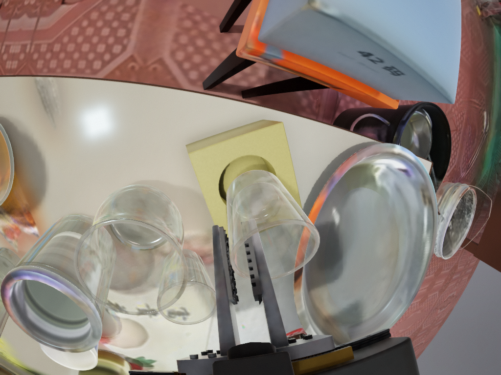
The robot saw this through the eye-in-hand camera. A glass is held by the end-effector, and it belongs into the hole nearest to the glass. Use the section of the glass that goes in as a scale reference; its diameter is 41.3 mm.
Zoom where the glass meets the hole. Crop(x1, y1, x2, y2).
crop(170, 150, 320, 300)
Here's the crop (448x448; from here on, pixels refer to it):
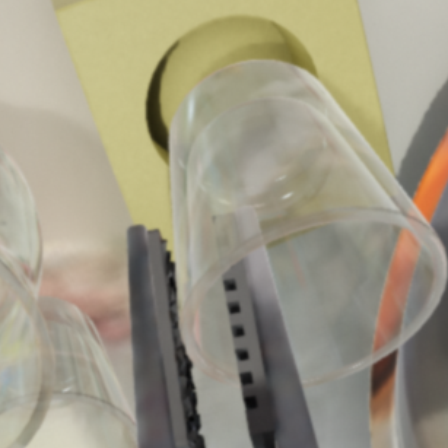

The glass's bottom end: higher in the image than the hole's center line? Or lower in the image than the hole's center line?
lower

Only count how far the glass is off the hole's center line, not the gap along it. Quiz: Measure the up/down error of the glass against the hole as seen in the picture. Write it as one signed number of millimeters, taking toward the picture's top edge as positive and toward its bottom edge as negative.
-3.5 mm

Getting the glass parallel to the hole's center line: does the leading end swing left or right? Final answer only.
left

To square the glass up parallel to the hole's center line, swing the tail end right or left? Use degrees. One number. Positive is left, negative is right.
-4

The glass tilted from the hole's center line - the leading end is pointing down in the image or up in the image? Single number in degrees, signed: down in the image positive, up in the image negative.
-18
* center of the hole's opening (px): [235, 105]
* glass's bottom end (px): [251, 127]
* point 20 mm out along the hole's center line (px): [263, 132]
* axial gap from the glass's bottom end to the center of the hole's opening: 7.0 mm
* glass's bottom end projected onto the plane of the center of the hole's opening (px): [242, 118]
